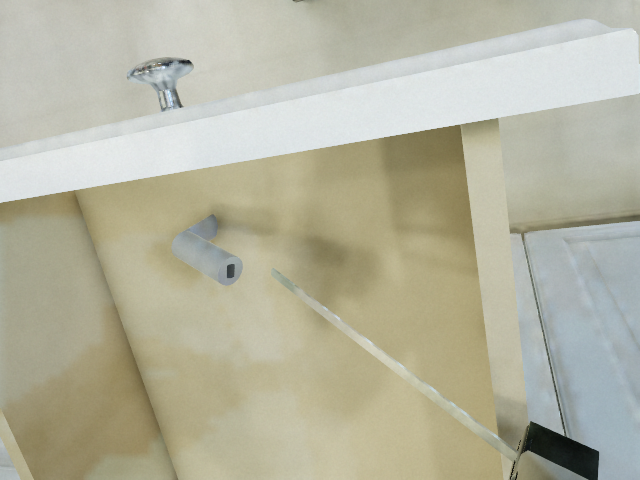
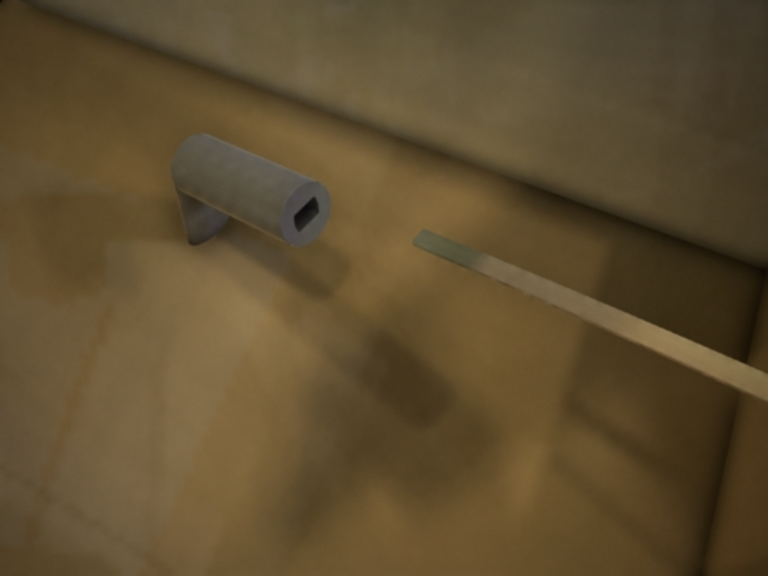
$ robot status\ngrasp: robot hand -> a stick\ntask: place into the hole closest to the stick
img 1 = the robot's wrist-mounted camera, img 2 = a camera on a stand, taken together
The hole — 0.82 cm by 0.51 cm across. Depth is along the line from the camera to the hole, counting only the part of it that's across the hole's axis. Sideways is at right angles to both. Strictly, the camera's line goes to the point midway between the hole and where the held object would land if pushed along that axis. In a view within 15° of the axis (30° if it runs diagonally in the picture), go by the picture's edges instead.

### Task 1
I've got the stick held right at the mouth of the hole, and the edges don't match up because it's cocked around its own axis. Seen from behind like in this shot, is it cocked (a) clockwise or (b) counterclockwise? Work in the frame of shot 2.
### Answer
b
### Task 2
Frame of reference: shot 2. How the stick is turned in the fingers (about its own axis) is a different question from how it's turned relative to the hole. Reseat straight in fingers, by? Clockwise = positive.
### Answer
+7°
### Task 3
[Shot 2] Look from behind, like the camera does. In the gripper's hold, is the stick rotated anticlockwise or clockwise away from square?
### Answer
It's rotated anticlockwise by 7 degrees.
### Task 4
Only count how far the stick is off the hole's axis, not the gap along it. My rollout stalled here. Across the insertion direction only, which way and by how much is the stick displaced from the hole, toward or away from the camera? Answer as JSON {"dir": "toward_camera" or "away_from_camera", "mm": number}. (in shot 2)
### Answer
{"dir": "away_from_camera", "mm": 8.0}
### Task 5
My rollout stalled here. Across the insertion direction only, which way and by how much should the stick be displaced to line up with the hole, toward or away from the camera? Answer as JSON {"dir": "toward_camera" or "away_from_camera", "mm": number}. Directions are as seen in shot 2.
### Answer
{"dir": "toward_camera", "mm": 8.0}
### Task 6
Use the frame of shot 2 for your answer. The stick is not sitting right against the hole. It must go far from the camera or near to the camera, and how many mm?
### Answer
Near to the camera, by 8.0 mm.
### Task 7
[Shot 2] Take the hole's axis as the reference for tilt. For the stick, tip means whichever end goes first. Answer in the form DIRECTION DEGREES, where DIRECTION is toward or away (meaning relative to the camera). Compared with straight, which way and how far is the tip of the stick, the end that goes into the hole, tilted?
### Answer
away 7
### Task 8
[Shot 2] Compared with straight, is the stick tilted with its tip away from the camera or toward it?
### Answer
It's tilted with its tip away from the camera.
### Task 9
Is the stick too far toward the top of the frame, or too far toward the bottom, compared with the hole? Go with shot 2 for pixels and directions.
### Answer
Too far toward the top
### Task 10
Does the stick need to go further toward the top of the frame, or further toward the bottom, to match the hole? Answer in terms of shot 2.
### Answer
Further toward the bottom
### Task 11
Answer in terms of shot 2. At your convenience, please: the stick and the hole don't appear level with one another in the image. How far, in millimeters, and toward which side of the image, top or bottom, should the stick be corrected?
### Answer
Toward the bottom, 5.8 mm
